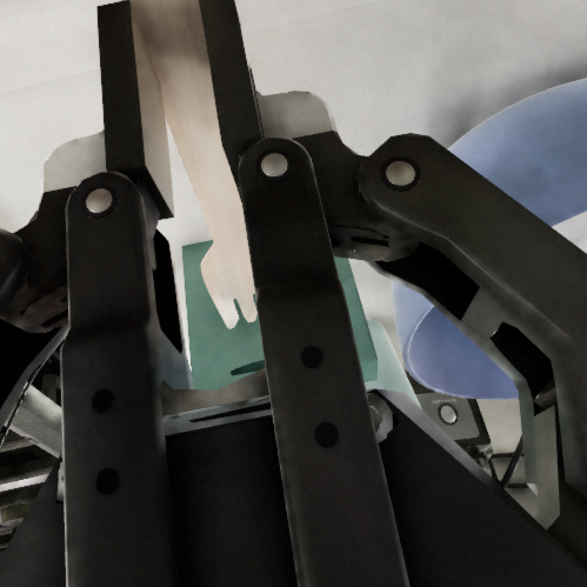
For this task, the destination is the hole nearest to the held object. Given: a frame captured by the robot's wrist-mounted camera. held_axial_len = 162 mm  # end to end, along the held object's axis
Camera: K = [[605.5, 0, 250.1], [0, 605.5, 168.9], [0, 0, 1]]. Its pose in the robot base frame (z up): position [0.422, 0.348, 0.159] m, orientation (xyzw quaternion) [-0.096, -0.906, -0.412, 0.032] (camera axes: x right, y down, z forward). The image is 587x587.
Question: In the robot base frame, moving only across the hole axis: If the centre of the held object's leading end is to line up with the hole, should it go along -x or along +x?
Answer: +x

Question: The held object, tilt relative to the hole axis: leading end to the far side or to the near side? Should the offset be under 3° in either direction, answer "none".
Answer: none

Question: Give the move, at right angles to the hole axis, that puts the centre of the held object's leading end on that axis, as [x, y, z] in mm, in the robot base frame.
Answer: [1.9, 0.0, 10.2]

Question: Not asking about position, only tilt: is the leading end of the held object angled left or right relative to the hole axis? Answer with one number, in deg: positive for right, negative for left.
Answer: 0

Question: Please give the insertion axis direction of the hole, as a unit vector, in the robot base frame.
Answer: [0.00, 1.00, 0.00]

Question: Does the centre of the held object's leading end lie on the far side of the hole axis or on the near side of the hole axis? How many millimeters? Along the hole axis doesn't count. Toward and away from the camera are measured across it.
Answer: 10 mm to the far side

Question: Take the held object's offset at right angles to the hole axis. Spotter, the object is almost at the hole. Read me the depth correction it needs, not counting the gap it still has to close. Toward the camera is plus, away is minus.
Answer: +10 mm

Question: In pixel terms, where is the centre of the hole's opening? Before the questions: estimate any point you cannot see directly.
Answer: [265, 364]

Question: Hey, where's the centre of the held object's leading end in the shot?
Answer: [261, 319]

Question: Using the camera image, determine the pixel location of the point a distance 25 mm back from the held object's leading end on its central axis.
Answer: [251, 286]

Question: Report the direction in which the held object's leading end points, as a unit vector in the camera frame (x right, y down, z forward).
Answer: [0.15, 0.64, 0.75]

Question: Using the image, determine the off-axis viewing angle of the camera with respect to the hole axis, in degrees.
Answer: 24

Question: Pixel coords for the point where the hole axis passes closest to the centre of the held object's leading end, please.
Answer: [260, 346]

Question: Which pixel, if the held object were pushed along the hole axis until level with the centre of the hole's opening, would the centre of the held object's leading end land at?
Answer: [266, 338]
